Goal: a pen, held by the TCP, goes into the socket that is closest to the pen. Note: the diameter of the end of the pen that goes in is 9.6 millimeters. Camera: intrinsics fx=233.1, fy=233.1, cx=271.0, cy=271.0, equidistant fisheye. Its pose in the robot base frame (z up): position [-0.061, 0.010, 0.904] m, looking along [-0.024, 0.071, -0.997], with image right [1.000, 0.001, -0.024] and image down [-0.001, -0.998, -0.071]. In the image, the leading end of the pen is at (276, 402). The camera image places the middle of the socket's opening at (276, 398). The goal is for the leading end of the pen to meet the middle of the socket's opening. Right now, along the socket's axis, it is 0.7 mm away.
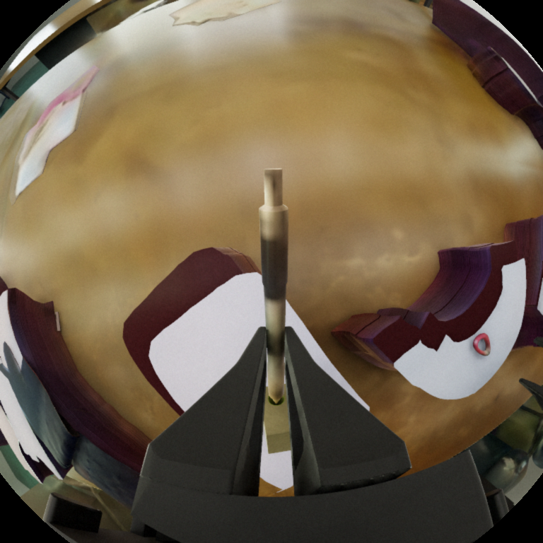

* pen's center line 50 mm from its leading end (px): (275, 357)
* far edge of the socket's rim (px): (276, 392)
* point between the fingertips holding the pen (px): (275, 335)
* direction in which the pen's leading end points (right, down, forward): [0.02, 0.87, 0.49]
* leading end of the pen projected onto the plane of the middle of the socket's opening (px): (276, 403)

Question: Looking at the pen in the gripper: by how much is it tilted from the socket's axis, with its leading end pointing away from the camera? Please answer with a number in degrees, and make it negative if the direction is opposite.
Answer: 1

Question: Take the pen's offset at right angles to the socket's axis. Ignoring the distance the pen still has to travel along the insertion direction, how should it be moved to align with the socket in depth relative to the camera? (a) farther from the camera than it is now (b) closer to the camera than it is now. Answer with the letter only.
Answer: a

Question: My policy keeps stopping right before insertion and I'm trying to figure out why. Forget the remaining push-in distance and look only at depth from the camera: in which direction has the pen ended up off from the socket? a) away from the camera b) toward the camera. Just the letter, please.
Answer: b

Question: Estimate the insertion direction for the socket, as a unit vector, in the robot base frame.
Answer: [0.01, -0.84, -0.54]

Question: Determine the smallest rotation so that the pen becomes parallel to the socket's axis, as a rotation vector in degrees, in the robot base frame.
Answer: [-1, 0, 0]
